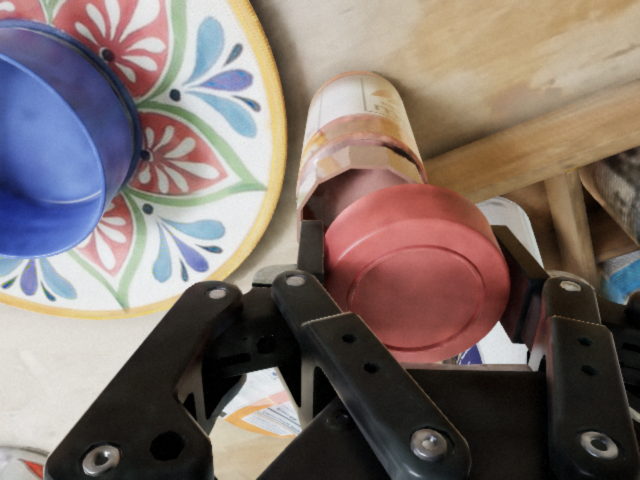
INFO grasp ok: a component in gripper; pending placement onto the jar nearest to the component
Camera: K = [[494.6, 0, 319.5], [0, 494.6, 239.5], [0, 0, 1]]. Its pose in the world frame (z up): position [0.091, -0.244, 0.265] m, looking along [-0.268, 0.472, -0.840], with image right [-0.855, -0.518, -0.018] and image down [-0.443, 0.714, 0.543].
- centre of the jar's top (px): [364, 227]
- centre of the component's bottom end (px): [405, 262]
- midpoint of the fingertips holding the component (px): [398, 244]
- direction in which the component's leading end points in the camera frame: [0.00, -0.55, 0.84]
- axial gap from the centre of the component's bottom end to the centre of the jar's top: 20.1 mm
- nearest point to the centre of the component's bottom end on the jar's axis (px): [368, 260]
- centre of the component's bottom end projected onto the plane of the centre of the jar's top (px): [398, 229]
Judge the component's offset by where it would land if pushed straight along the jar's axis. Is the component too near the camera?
No
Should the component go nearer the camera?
Yes
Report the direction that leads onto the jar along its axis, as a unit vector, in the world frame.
[0.00, 0.00, -1.00]
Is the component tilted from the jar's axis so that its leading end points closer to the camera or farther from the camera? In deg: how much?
0°
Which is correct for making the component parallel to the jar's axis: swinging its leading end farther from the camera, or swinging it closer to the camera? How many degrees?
0°
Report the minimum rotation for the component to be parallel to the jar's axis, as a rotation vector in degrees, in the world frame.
[0, 1, 0]
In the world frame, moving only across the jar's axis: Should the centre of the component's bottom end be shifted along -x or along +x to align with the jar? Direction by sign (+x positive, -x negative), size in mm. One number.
10.5
